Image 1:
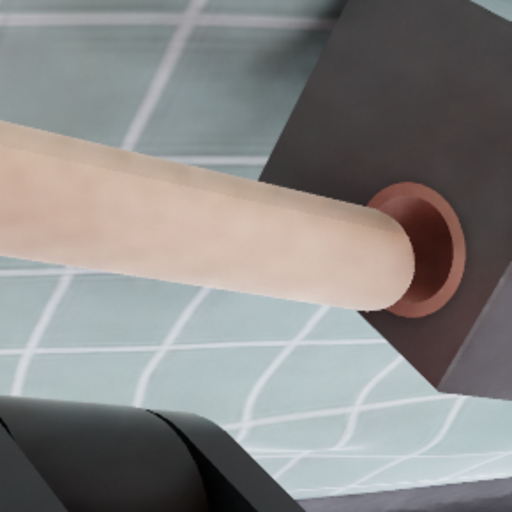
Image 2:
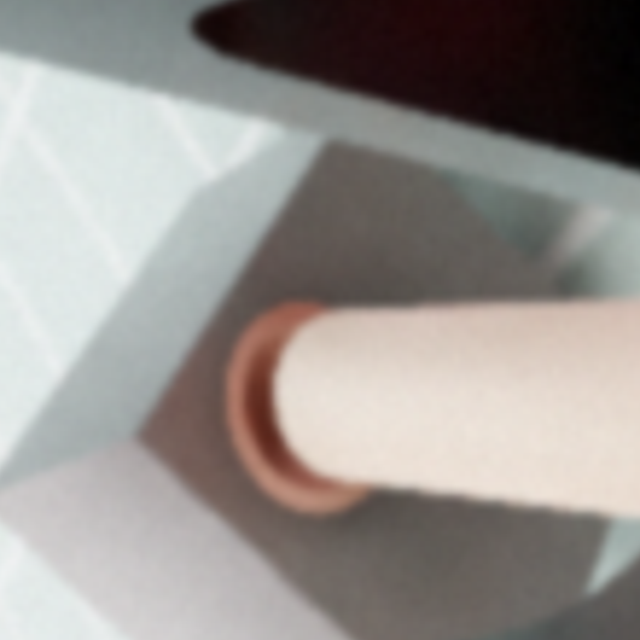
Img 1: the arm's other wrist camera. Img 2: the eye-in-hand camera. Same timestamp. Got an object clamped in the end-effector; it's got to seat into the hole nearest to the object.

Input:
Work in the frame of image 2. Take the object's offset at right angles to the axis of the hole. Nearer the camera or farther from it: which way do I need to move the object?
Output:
Farther from it.

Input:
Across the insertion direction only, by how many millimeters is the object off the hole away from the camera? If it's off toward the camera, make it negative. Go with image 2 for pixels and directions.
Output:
-2.7 mm

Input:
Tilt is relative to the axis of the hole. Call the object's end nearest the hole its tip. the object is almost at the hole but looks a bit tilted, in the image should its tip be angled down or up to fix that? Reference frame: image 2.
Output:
its tip should be angled down.

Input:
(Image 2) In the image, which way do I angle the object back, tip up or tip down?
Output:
Tip down

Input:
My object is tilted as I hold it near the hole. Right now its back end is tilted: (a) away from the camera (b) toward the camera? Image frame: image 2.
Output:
b
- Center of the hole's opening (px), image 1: x=407, y=248
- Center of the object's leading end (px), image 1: x=374, y=260
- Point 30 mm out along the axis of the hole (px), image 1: x=258, y=223
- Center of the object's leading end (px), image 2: x=327, y=392
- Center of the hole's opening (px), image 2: x=312, y=404
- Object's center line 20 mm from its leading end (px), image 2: x=443, y=397
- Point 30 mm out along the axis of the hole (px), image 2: x=484, y=342
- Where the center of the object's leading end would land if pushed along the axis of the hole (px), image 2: x=290, y=406
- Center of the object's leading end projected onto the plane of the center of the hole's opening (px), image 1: x=409, y=266

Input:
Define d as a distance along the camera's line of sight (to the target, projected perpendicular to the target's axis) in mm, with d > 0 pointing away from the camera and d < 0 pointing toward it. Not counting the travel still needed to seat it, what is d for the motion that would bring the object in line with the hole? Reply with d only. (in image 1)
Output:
0.7
